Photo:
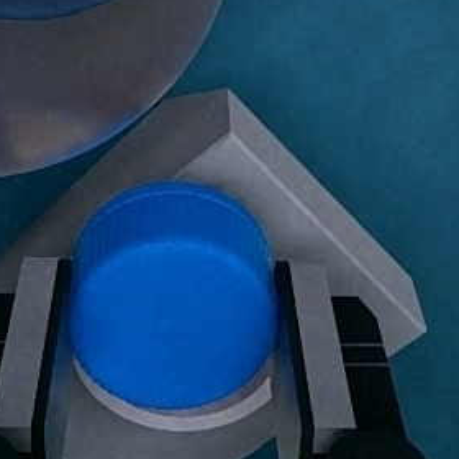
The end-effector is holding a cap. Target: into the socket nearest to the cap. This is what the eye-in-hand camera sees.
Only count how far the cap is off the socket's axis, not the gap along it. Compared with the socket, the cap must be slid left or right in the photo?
Right
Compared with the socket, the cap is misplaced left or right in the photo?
Left
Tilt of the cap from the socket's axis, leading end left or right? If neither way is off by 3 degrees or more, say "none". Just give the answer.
none
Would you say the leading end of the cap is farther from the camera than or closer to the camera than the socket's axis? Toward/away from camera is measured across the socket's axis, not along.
closer
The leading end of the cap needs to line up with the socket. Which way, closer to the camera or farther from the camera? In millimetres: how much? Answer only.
farther, 17 mm
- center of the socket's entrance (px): [184, 340]
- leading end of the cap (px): [172, 267]
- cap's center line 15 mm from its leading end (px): [173, 324]
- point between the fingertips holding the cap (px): [172, 335]
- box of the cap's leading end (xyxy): [72, 180, 271, 348]
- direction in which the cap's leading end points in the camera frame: [-0.05, -0.43, 0.90]
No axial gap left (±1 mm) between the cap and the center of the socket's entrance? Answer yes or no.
no
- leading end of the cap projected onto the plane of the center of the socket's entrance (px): [172, 253]
